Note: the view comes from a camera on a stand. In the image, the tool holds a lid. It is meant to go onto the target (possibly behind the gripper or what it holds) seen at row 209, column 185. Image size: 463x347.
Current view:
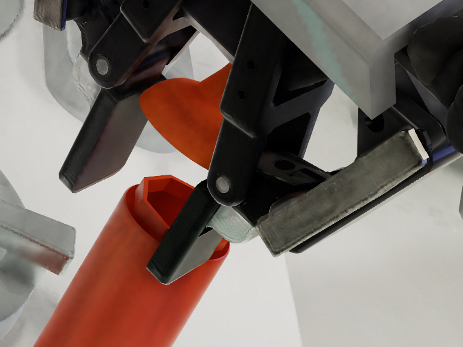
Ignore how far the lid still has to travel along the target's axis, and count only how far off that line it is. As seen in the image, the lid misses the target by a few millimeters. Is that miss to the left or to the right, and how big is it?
To the left, 10.4 mm
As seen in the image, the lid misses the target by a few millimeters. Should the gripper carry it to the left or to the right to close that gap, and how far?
To the right, 10.4 mm
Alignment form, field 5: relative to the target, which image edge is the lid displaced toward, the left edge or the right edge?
Left edge
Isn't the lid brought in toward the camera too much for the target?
Yes
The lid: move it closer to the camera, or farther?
Farther
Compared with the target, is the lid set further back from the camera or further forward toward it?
Further forward
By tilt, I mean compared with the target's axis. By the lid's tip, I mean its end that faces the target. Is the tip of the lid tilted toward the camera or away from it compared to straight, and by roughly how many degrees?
Toward the camera, 9°
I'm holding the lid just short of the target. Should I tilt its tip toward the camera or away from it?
Away from the camera.
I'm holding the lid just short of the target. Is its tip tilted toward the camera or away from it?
Toward the camera.
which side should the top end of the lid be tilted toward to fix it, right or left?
left
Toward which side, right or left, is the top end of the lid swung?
right
